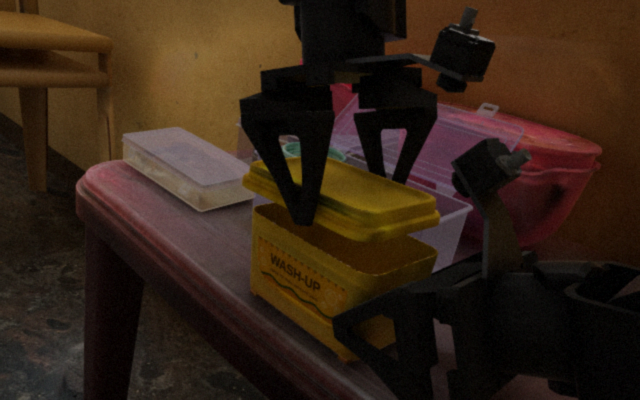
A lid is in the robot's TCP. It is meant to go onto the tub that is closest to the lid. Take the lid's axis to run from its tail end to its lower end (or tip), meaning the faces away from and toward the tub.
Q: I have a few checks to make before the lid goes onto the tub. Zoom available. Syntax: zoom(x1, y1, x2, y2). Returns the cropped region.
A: zoom(200, 40, 520, 360)
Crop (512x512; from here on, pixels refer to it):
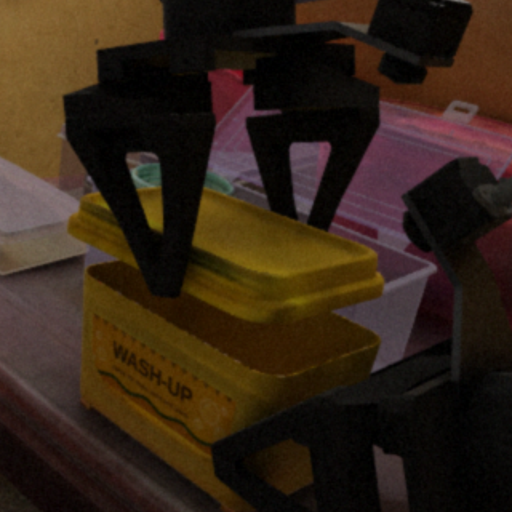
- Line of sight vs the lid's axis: 72°
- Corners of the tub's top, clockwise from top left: (70, 267), (196, 246), (394, 340), (273, 384)
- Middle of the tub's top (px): (227, 302)
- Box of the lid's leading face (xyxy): [51, 211, 397, 331]
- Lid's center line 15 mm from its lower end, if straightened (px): (223, 229)

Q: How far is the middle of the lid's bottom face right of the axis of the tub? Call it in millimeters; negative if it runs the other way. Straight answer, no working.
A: -7.6

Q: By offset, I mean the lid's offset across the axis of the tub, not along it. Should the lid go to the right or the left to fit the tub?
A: It should go to the right.
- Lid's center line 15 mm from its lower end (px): (223, 228)
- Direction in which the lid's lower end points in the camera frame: [-0.13, 0.94, 0.30]

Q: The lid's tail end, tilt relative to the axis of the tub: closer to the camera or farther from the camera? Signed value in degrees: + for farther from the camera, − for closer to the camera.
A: 1

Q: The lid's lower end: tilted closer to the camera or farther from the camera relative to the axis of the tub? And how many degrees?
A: Closer, 1°

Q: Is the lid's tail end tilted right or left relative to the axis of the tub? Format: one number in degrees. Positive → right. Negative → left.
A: -2

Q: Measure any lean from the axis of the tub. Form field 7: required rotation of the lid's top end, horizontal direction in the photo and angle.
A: Right, 2°

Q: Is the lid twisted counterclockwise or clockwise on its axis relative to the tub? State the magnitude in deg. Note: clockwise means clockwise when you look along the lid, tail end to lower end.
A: Clockwise, 1°
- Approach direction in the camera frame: [-0.15, 0.93, 0.33]
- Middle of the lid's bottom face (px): (218, 260)
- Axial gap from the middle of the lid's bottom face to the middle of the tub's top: 18.5 mm
